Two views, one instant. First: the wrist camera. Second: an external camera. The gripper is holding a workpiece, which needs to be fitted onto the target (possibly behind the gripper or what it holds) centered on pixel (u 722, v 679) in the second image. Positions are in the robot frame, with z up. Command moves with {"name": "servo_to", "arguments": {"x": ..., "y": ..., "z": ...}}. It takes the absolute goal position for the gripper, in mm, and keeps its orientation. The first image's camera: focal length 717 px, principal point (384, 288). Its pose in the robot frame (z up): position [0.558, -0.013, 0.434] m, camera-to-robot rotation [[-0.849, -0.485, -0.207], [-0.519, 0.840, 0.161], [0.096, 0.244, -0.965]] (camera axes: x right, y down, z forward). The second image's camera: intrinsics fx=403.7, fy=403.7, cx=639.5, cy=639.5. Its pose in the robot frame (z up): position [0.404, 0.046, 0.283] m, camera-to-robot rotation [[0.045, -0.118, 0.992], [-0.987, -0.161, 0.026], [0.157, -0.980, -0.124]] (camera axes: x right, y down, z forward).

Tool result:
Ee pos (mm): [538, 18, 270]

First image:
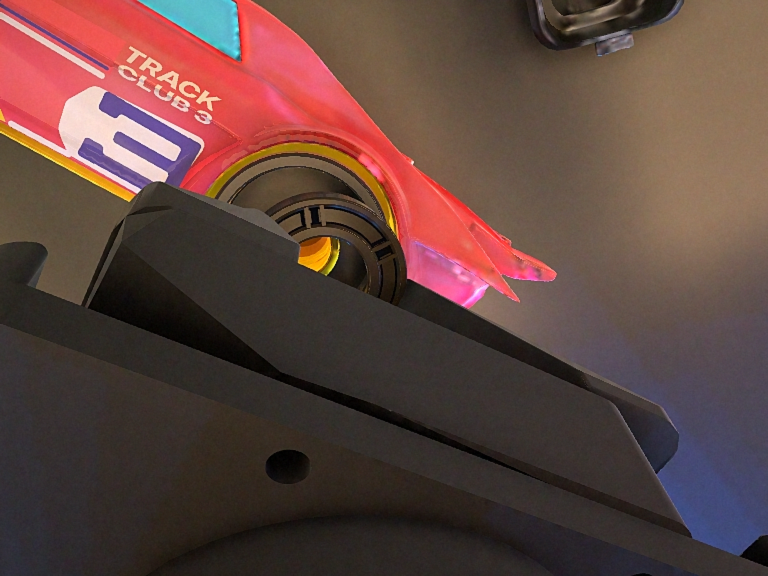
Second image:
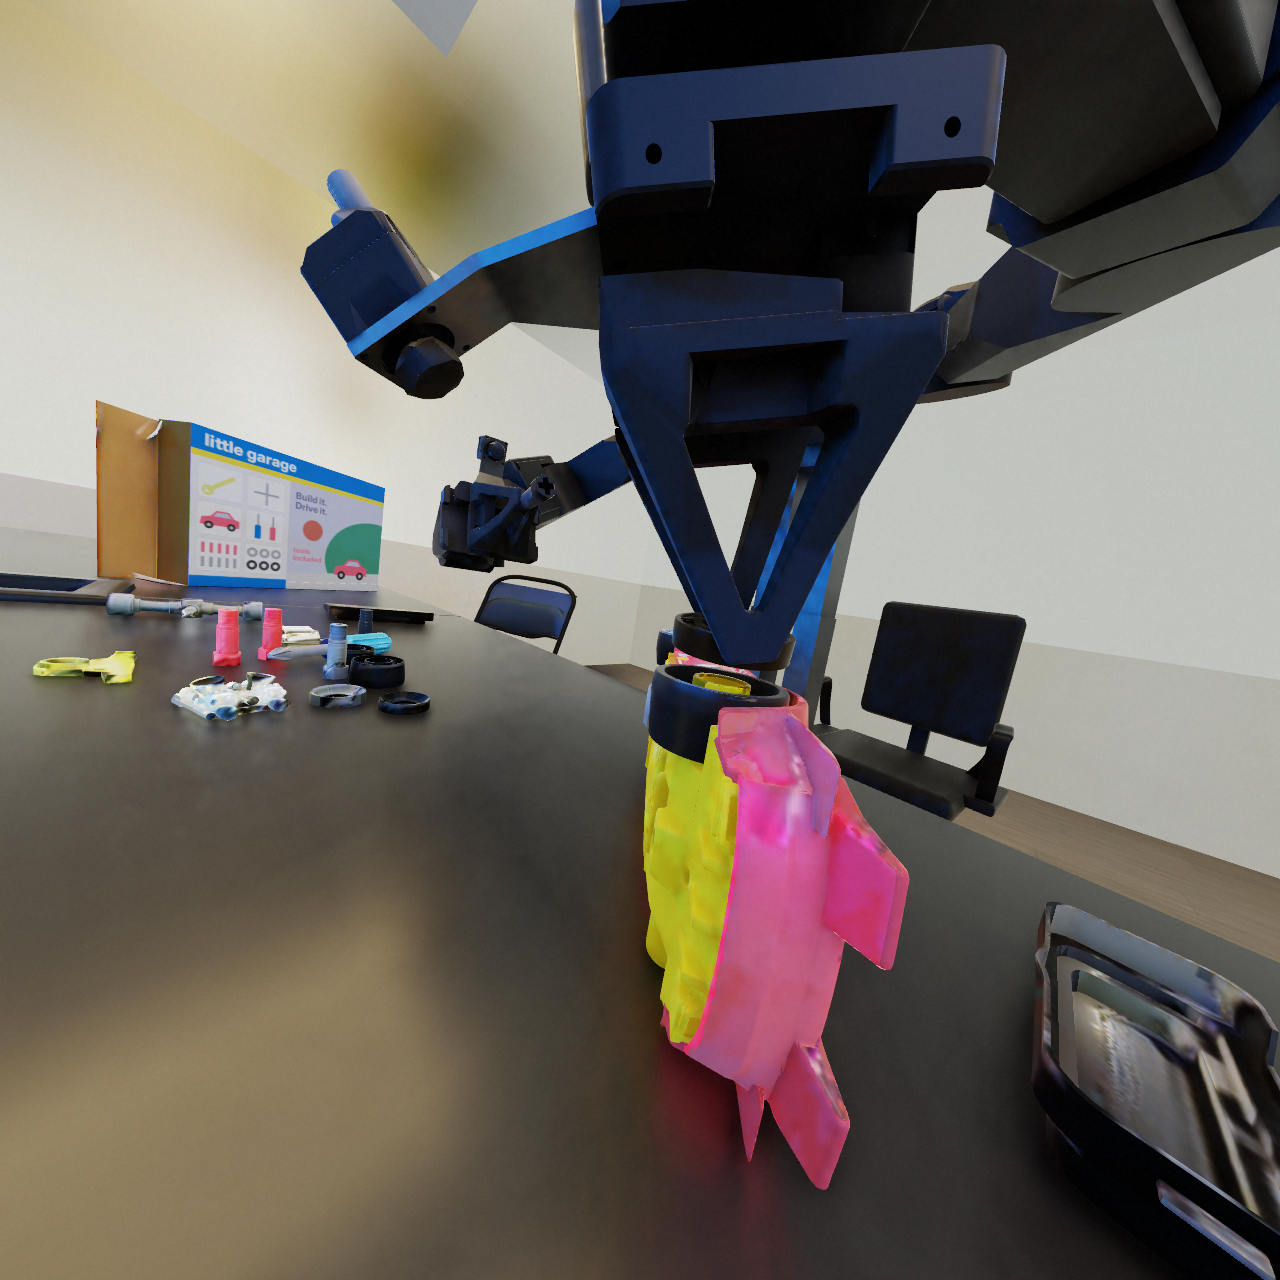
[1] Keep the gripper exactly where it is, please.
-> {"name": "servo_to", "arguments": {"x": 538, "y": 18, "z": 270}}
